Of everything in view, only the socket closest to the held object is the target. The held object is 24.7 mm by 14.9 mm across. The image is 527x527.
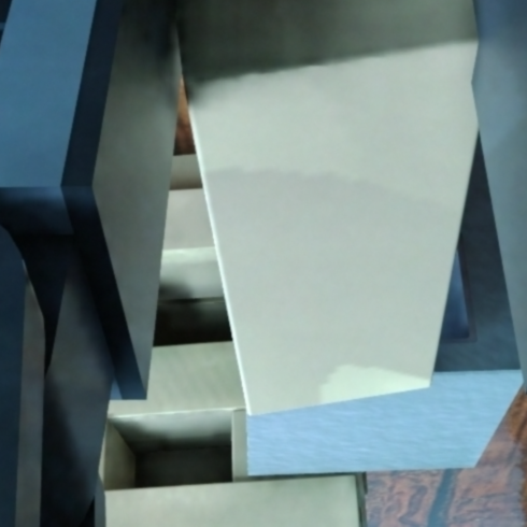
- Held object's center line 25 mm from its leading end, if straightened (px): [343, 270]
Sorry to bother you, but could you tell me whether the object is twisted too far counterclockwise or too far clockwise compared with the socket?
Counterclockwise
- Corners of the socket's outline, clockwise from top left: [283, 239], [455, 234], [470, 338], [288, 343]
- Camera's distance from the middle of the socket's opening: 16.9 cm
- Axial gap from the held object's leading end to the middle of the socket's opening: 10.8 mm
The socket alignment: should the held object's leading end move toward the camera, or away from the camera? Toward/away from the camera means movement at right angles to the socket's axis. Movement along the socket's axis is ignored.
Away
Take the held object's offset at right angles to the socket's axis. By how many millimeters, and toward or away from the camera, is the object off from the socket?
15.6 mm toward the camera.
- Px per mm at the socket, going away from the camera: 6.0
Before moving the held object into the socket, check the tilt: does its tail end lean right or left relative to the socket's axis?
Left
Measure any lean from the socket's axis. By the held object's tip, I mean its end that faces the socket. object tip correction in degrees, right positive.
-4
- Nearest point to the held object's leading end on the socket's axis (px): [381, 255]
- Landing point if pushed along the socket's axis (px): [326, 378]
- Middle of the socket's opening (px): [374, 287]
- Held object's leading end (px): [330, 350]
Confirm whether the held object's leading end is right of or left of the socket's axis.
Left
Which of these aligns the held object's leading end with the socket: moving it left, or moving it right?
Right
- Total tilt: 4 degrees
